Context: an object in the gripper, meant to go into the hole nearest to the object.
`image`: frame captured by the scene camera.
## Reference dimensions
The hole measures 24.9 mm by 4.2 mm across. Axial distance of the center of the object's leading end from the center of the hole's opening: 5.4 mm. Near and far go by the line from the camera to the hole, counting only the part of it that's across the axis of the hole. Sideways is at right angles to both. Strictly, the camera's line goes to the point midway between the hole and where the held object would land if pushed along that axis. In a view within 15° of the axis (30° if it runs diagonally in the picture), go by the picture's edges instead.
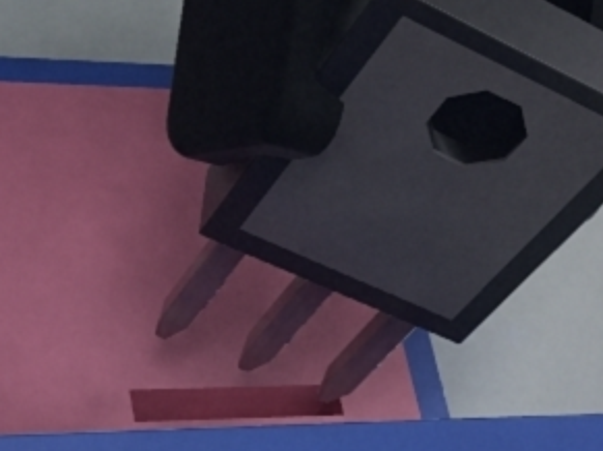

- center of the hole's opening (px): [239, 402]
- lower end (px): [242, 367]
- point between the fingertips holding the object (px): [387, 192]
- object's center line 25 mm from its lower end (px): [360, 230]
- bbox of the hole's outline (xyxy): [129, 383, 344, 423]
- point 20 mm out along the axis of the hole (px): [294, 312]
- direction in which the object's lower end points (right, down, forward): [-0.48, 0.50, 0.72]
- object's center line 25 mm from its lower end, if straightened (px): [316, 242]
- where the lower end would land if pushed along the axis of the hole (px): [229, 390]

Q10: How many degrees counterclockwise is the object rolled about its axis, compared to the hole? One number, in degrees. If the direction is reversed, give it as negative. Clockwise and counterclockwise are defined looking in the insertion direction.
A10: -18

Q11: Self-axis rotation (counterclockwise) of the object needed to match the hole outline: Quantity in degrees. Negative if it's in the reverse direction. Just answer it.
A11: 18

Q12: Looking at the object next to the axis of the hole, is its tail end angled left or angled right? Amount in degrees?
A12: 7° right

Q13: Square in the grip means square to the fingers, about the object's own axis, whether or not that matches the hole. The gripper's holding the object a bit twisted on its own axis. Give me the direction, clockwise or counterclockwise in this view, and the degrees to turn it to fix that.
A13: Counterclockwise, 16°

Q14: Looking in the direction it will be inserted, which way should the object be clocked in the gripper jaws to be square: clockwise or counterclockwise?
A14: Counterclockwise

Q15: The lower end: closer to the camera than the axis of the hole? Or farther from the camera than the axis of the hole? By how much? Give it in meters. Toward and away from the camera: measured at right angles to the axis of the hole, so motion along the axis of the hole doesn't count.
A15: 0.0008 m farther

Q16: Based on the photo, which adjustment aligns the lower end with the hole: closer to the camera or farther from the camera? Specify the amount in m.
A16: 0.0008 m closer

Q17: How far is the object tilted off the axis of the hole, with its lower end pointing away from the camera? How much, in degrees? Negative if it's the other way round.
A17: -11

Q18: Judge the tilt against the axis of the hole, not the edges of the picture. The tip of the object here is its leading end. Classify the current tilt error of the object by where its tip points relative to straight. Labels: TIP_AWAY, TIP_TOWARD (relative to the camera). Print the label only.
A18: TIP_TOWARD
